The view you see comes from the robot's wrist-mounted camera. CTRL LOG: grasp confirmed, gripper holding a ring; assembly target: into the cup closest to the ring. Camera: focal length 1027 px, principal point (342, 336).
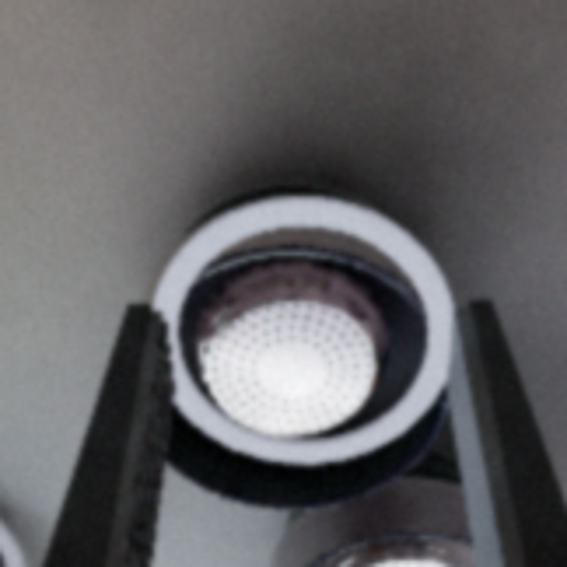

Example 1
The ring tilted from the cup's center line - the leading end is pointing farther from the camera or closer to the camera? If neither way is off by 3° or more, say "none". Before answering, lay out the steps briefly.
Leading end at (304, 336)
10 mm back along its center line: (303, 364)
If it were straight, that would be at (304, 367)
The difference has a component of 3.0 px closer to the camera
At about 4.39 px/mm, that's 3.0 / 4.39 = 0.7 mm
Its back end leans asin(0.7 / 10) = 4° that way, so its leading end points farther from the camera
So: Farther

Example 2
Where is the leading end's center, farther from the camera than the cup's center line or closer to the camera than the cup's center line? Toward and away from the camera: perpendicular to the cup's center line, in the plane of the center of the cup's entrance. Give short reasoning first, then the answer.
Leading end at (304, 336), cup at (292, 390)
Gap along the axis ≈ 4.9 mm
Pushed straight in, it lands at (303, 323)
Its miss has a component of 67.5 px closer to the camera
Scale that way ≈ 4.05 px/mm
Offset = 67.5 / 4.05 = 16.7 mm
So: Closer

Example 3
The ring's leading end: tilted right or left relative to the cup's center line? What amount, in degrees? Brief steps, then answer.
Leading end at (304, 336)
10 mm back along its center line: (303, 364)
If it were straight, that would be at (304, 367)
The difference has a component of 1.1 px left
At about 5.4 px/mm, that's 1.1 / 5.4 = 0.2 mm
Its back end leans asin(0.2 / 10) = 1° that way, so its leading end points right
So: Right, 1°

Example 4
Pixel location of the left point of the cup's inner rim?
(133, 391)

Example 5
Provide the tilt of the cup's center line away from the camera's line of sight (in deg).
37°

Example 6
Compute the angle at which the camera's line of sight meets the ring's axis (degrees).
30°

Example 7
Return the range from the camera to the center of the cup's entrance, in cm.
21.3 cm

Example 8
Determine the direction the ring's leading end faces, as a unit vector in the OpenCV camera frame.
[-0.02, -0.50, 0.87]
